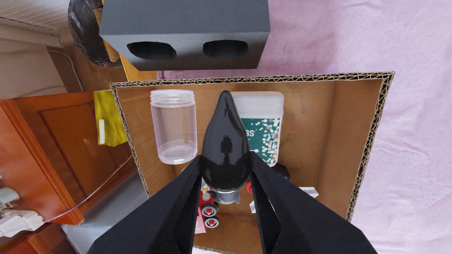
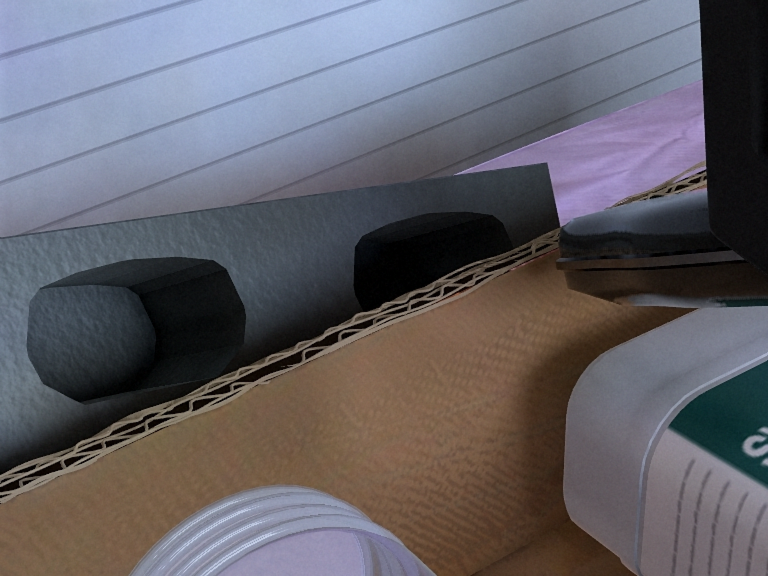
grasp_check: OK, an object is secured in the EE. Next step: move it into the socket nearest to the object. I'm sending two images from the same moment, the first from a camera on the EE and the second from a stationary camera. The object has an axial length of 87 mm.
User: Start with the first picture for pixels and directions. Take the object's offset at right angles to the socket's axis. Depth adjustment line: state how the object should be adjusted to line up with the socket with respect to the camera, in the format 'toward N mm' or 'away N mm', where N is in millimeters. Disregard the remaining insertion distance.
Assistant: toward 3.6 mm

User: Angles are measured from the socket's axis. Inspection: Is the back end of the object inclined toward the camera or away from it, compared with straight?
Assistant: The back end is inclined 4.2° away from the camera.

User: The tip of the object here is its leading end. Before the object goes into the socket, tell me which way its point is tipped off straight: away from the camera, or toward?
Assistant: Toward

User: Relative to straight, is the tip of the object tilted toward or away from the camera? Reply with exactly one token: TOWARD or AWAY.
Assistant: TOWARD
